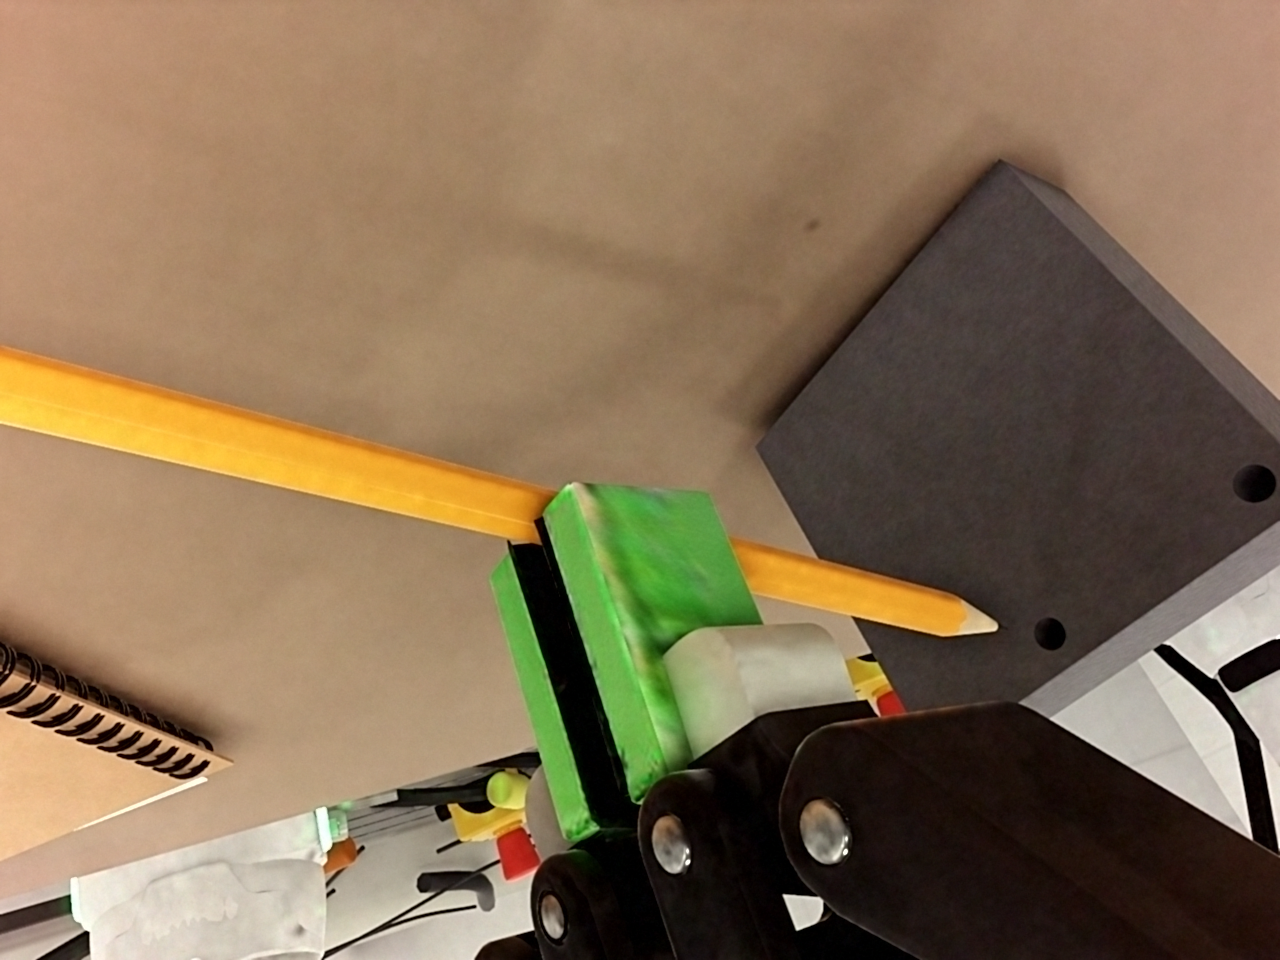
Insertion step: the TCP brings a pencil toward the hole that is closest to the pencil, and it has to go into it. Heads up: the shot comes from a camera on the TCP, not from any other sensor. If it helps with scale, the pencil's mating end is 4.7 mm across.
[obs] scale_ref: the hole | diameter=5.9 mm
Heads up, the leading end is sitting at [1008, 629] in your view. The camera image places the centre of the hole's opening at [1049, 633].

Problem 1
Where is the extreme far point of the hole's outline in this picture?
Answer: [1034, 634]
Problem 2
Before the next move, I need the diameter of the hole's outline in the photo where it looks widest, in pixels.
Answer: 34 px
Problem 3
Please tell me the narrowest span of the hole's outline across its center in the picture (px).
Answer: 30 px
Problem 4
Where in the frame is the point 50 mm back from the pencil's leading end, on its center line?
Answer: [797, 578]
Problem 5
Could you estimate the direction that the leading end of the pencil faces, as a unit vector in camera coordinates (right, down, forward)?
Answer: [0.84, 0.24, 0.49]
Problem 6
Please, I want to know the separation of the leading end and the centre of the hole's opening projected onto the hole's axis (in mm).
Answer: 7 mm
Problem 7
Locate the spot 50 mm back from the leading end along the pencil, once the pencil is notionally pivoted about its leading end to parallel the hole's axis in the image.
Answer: [819, 640]
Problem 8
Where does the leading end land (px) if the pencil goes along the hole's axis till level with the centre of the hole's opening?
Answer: [1029, 628]
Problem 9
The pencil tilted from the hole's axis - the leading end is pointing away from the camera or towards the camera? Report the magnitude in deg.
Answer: Towards, 5.1°
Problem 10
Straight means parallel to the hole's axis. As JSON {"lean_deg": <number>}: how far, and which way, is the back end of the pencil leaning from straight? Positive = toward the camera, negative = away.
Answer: {"lean_deg": -5.1}
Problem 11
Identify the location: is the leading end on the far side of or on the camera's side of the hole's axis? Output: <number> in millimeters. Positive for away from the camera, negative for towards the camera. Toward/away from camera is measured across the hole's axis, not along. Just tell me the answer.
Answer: 4
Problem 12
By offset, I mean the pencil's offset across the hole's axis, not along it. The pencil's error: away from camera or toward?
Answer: Away from the camera.
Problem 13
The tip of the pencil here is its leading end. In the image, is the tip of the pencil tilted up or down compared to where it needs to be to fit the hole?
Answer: down
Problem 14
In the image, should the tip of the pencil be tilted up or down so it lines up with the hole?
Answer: up
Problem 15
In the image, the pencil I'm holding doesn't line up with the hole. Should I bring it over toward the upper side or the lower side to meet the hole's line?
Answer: lower
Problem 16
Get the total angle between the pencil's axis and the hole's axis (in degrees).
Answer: 12.2°
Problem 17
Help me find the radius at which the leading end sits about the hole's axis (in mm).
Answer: 4 mm
